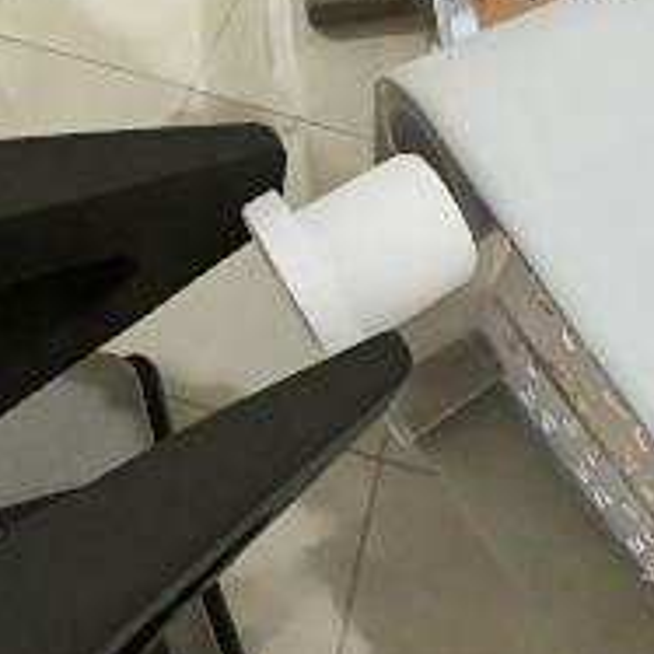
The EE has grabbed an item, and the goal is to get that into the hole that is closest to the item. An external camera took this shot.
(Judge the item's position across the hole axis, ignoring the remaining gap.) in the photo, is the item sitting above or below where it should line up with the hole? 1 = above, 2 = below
2
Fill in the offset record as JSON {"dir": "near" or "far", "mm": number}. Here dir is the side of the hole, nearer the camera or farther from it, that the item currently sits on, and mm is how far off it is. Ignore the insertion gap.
{"dir": "near", "mm": 7.7}
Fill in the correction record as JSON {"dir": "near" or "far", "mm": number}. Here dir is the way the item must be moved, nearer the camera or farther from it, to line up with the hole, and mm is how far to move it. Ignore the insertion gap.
{"dir": "far", "mm": 7.7}
